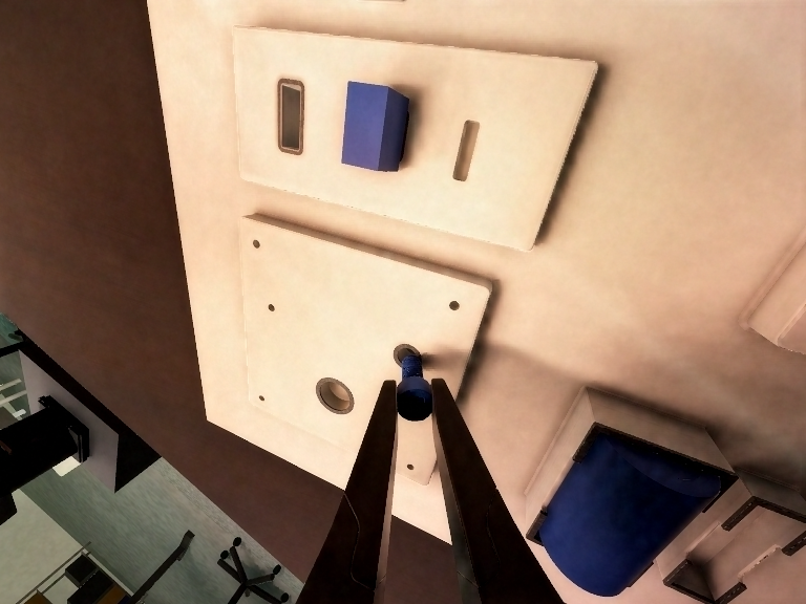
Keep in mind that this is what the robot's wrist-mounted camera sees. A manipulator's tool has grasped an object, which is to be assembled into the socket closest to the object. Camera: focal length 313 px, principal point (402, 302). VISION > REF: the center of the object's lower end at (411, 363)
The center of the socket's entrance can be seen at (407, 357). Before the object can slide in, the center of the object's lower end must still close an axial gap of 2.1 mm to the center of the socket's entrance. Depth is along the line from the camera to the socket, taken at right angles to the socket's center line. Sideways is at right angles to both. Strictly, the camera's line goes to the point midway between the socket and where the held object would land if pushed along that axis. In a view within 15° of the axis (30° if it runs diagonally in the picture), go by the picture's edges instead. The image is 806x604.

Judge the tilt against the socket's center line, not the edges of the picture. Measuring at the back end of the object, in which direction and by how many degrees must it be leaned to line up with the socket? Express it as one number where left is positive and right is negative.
+17.1°

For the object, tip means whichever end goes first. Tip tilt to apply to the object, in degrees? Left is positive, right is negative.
-17.1°

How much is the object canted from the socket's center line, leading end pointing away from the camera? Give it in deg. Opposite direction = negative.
+14.1

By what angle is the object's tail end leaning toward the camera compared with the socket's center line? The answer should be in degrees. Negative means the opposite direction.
+14.1

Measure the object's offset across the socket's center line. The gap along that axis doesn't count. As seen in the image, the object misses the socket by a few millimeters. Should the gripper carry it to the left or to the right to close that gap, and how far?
To the left, 3.0 mm

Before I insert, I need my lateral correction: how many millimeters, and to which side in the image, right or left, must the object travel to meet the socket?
3.0 mm, left
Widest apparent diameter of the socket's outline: 21 px
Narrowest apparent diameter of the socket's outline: 17 px
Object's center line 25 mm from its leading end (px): (415, 401)
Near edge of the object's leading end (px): (416, 355)
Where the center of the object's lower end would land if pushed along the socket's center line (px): (413, 361)
